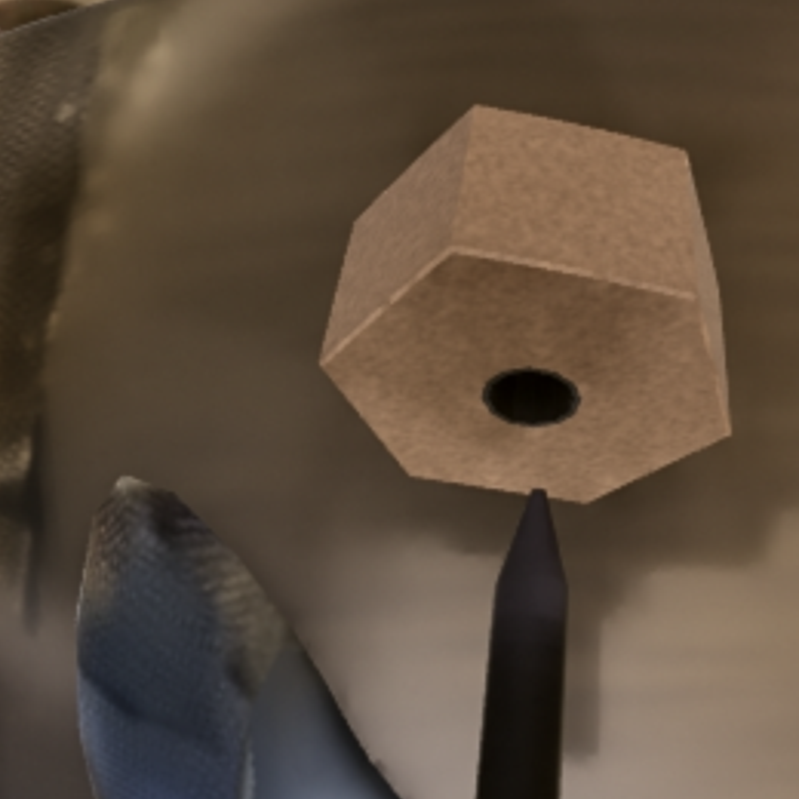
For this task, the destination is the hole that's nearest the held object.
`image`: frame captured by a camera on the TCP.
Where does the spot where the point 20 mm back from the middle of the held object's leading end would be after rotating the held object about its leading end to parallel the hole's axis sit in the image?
(529, 642)
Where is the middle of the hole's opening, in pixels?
(531, 398)
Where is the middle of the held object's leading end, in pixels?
(538, 491)
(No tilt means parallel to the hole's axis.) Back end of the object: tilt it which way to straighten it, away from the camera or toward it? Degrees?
Toward the camera, 8°
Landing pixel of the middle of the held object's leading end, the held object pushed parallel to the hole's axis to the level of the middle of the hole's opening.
(544, 400)
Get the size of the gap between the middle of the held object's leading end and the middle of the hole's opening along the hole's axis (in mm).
14.0 mm
